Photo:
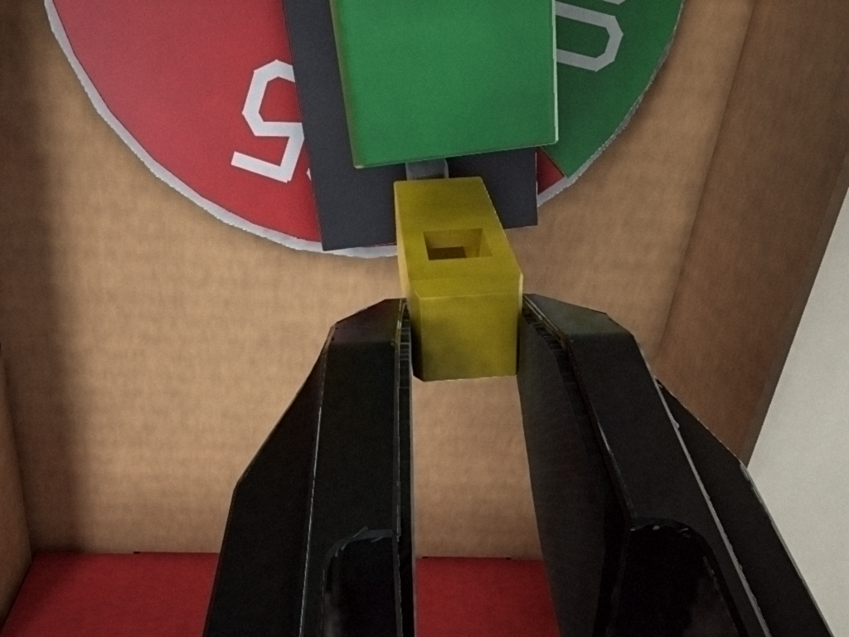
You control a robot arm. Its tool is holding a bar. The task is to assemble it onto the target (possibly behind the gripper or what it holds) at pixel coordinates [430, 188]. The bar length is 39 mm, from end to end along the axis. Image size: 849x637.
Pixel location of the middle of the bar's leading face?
(438, 219)

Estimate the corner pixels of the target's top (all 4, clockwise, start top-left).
(411, 173), (446, 169), (449, 203), (414, 207)

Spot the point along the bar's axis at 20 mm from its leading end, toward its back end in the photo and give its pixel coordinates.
(452, 272)

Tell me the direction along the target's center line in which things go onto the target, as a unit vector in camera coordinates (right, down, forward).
[-0.09, -0.47, 0.88]

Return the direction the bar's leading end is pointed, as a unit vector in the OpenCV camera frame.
[-0.08, -0.48, 0.87]

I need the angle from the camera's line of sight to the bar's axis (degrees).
23

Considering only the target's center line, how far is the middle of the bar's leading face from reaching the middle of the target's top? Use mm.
2 mm

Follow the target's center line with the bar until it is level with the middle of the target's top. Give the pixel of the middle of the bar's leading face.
(437, 214)

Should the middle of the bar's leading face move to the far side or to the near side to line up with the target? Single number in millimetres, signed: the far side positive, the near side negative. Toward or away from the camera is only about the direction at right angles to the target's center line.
-5

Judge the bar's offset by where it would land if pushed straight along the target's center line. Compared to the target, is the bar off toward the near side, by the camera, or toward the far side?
Toward the far side, 5 mm.

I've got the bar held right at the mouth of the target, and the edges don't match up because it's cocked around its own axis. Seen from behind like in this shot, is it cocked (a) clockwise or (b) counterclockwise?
a

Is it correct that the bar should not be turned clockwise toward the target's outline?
Yes

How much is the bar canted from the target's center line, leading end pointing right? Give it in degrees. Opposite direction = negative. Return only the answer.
1
